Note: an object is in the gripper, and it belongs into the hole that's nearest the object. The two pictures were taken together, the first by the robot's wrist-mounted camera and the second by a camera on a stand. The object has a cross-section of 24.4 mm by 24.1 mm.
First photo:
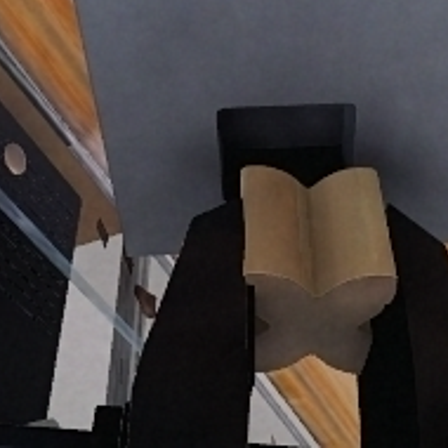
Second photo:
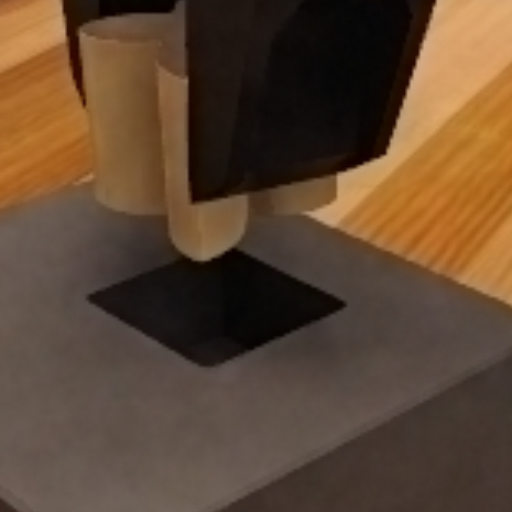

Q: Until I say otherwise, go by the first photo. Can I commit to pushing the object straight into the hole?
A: No. Swing the object's tail end 6 deg further from the camera, pivoting on its leading end. Twist it 3 deg anticlockwise, as seen from its tail end. Shift the object 0.25 cm to the left and 0.24 cm nearer to the camera. Then guide it straight in.
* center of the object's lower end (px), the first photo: [305, 216]
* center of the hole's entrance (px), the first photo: [286, 155]
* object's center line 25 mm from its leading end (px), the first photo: [314, 325]
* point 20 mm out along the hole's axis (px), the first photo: [293, 236]
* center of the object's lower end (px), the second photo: [215, 199]
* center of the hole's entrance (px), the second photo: [215, 301]
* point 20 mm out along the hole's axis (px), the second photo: [216, 165]
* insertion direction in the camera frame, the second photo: [0.00, 0.94, 0.35]
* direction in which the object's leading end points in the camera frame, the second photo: [0.06, 0.90, 0.43]
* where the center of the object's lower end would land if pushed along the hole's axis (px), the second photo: [214, 289]
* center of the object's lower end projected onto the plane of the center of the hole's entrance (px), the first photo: [300, 163]
